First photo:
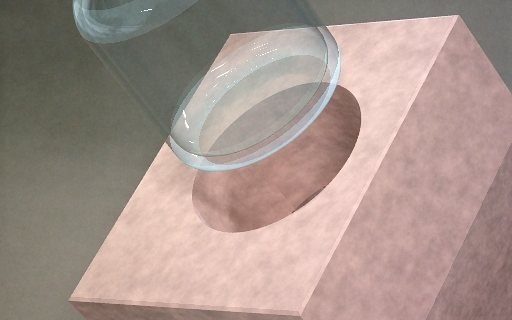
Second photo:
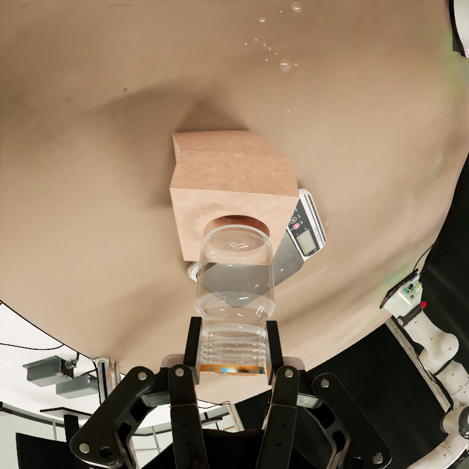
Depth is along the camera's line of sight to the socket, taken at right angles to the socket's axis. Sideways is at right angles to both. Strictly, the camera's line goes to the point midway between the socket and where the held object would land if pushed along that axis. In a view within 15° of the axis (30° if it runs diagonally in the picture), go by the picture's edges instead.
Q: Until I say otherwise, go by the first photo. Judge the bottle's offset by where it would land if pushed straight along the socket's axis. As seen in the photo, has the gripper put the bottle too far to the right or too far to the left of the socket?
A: It has put it too far to the right.
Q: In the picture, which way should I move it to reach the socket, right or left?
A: left
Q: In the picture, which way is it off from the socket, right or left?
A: right
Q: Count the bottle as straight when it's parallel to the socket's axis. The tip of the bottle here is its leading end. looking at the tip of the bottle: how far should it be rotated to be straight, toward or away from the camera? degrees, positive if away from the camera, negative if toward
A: +3°
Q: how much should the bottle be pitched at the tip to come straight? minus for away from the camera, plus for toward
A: -3°
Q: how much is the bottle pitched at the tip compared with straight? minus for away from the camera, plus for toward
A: +3°
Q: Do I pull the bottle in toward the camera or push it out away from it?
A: Pull it in toward the camera, 4.1 mm.
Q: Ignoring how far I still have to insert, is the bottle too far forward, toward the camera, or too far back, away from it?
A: It's too far back.
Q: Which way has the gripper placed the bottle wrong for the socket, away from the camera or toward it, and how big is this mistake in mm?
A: Away from the camera, 4.1 mm.
